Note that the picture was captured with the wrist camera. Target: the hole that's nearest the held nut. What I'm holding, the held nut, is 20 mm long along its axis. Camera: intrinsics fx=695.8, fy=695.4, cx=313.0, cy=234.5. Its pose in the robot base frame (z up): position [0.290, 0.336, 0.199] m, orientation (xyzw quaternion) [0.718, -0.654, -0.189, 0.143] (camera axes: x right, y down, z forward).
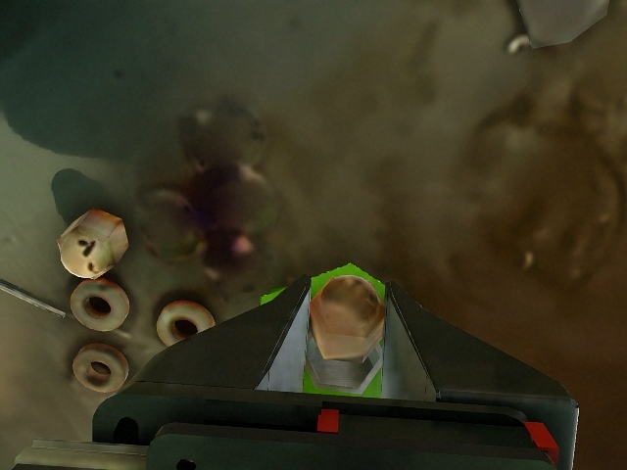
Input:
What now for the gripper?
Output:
Swing the held nut's rear end 8° toward the viewer, pivoting on its leading end. Then slide it straight in.
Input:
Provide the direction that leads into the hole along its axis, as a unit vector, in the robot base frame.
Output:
[-0.85, 0.00, -0.53]
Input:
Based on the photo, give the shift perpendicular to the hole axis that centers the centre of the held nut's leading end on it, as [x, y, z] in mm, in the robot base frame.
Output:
[0.1, 0.3, -0.2]
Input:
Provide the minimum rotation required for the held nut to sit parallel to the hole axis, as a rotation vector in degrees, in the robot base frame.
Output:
[0, -8, 0]
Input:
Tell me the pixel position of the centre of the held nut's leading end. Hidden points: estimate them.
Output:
(345, 335)
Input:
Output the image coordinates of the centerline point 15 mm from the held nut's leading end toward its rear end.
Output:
(349, 303)
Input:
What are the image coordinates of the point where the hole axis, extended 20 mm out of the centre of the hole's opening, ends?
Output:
(345, 324)
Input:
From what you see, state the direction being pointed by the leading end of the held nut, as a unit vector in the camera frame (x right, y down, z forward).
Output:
[-0.02, 0.63, 0.78]
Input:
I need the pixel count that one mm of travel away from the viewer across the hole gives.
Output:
3.4
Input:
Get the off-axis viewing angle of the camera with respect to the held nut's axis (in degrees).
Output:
31
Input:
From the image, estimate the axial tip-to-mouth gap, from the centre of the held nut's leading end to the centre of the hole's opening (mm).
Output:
13.7
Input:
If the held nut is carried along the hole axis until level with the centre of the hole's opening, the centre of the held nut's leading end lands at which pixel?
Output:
(342, 354)
